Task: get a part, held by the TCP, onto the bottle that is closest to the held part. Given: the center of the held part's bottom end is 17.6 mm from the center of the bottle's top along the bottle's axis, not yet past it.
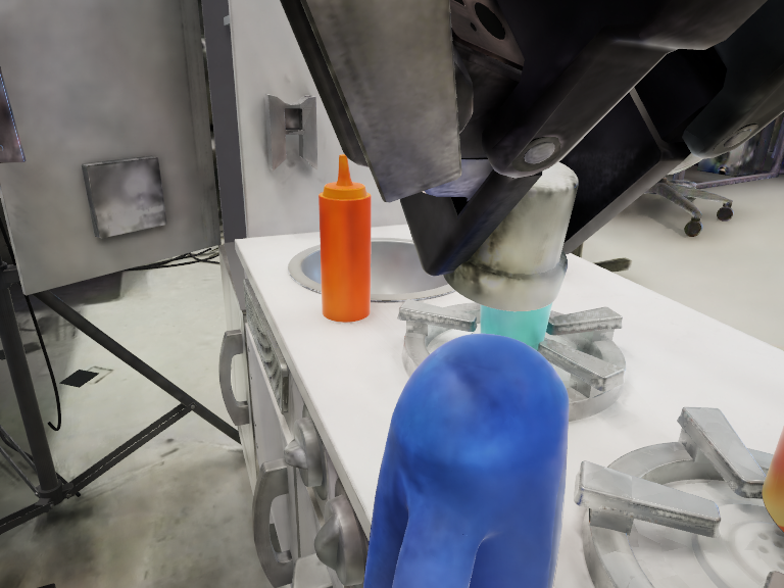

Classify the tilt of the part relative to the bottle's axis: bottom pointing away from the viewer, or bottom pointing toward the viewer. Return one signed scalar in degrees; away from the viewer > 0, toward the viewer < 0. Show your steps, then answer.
If it were straight, the part would be seen about 70° from end-on
It's seen about 59° from end-on
Its top leans 70 - 59 = 11° toward the viewer, so its bottom points away from the viewer
Answer: 11
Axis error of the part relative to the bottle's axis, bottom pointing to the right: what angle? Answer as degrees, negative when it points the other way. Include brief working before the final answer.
Bottom at (499, 277)
10 mm back along its center line: (510, 236)
If it were straight, that would be at (504, 232)
The difference has a component of 6.5 px to the right
At about 4.93 px/mm, that's 6.5 / 4.93 = 1.3 mm
Its top leans asin(1.3 / 10) = 7° that way, so its bottom points to the left
Answer: -7
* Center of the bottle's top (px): (486, 347)
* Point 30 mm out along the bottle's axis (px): (498, 219)
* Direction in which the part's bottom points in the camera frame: [-0.11, 0.82, 0.56]
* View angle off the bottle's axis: 63 degrees
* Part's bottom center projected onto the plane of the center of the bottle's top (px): (492, 349)
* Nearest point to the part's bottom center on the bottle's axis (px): (493, 275)
